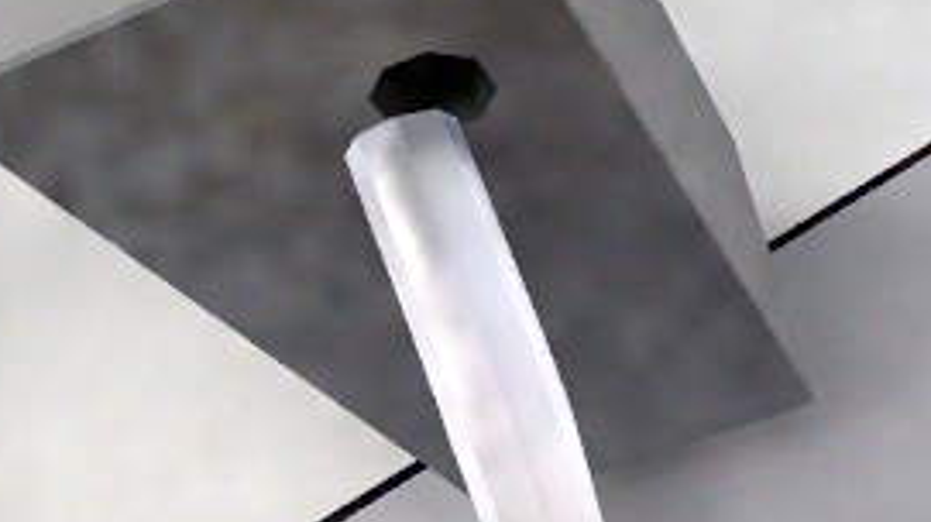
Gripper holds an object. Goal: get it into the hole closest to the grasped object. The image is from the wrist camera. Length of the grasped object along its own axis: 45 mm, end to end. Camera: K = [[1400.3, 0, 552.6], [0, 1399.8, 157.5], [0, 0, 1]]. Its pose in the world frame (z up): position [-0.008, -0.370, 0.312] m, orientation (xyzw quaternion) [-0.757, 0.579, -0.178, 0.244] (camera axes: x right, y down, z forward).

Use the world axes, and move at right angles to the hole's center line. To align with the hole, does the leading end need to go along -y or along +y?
-y
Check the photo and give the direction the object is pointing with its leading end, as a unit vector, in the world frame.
[0.77, 0.57, 0.29]
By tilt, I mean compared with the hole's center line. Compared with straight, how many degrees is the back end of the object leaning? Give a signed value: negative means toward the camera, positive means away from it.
+17°
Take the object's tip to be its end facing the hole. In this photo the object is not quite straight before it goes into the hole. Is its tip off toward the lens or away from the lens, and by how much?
Toward the lens, 17°
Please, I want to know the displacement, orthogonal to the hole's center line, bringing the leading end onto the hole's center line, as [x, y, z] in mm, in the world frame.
[1.2, -2.5, 0.0]
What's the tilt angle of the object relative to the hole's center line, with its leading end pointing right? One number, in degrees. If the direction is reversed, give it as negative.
-11
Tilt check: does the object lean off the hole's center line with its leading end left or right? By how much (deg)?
Left, 11°
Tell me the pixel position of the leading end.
[401, 136]
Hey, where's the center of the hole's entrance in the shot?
[433, 94]
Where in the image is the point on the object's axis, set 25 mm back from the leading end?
[521, 466]
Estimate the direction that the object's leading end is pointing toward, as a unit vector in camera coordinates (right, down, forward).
[-0.35, -0.89, 0.28]
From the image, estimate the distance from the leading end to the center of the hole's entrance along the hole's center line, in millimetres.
3 mm
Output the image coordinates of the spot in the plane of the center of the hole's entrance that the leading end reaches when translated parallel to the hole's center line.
[395, 100]
